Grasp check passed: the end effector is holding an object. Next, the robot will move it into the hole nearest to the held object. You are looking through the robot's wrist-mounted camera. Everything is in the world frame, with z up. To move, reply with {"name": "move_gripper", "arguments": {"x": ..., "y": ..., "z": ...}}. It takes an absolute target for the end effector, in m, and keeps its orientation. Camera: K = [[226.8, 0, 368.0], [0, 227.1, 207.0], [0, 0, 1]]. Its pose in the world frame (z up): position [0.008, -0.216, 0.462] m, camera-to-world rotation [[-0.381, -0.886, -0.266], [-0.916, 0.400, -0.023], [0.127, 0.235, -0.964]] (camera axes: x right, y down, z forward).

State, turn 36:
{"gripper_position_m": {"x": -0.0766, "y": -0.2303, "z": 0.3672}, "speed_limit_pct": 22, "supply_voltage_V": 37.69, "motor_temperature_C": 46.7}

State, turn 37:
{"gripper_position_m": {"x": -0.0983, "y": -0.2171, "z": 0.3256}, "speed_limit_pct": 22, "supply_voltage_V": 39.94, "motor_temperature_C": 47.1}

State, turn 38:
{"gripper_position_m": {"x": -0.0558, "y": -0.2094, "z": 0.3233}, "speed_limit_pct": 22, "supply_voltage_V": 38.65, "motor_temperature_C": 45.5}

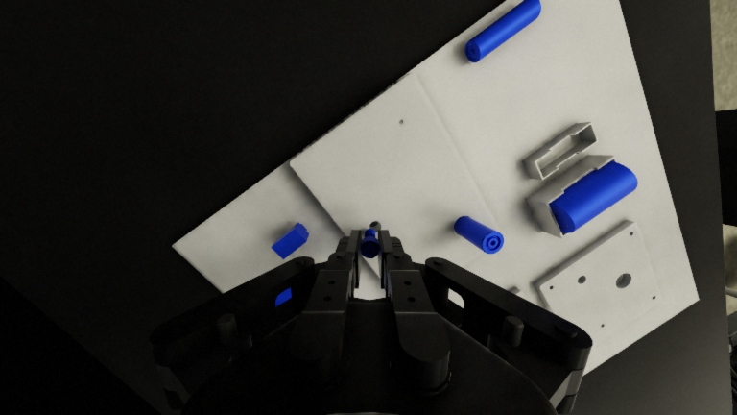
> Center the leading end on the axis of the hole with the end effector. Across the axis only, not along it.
{"name": "move_gripper", "arguments": {"x": -0.0530, "y": -0.2151, "z": 0.3233}}
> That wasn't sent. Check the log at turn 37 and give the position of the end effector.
{"x": -0.0983, "y": -0.2171, "z": 0.3256}
